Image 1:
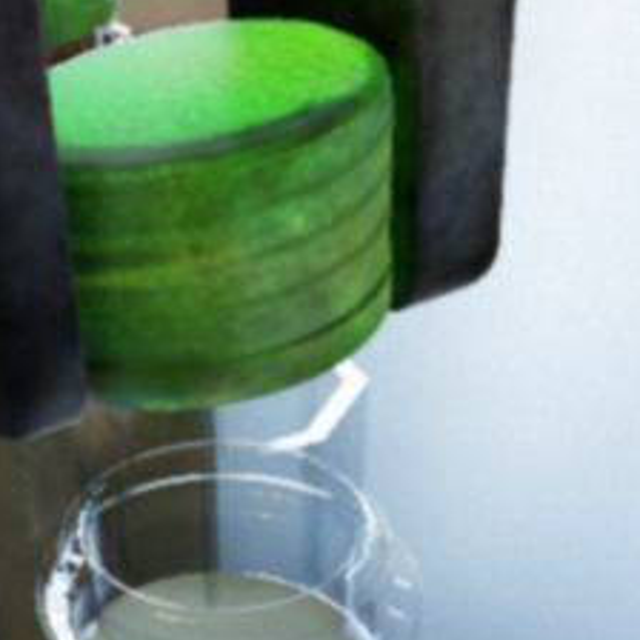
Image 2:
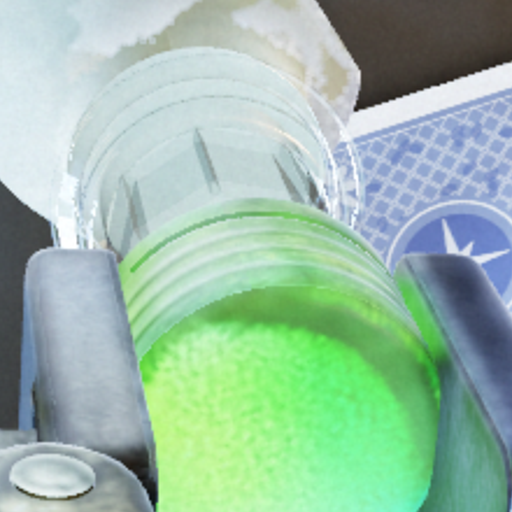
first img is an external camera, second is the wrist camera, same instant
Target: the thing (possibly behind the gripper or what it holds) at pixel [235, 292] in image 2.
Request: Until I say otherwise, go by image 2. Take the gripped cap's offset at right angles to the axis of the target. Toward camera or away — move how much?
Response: 2 mm toward the camera.
